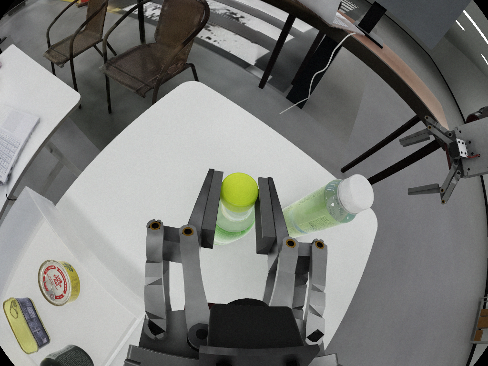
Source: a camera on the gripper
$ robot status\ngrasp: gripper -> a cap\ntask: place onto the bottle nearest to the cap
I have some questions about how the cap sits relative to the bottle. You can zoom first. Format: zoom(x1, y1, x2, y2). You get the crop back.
zoom(180, 150, 280, 250)
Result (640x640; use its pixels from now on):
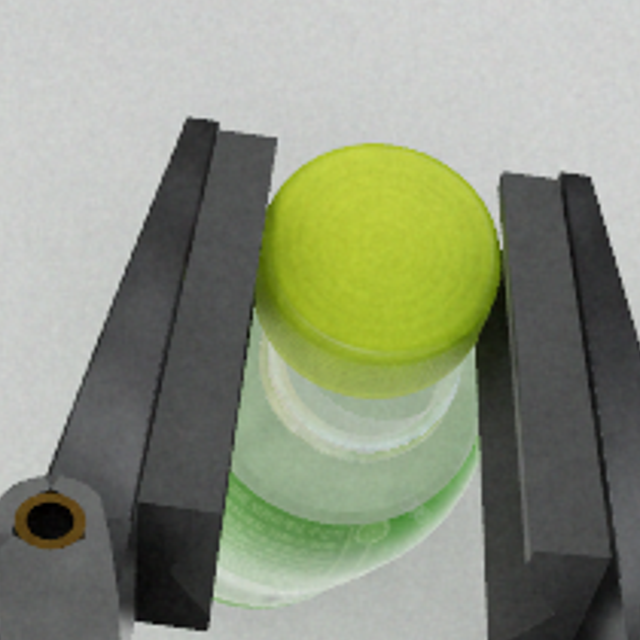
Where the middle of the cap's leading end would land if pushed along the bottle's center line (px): [339, 331]
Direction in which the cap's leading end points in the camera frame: [-0.14, 0.45, 0.88]
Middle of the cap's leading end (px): [370, 287]
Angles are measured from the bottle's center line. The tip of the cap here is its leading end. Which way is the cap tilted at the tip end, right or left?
Right
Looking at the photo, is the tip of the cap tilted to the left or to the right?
To the right.
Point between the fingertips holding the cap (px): [378, 215]
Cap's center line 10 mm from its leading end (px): [379, 255]
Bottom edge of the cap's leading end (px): [370, 400]
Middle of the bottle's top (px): [383, 333]
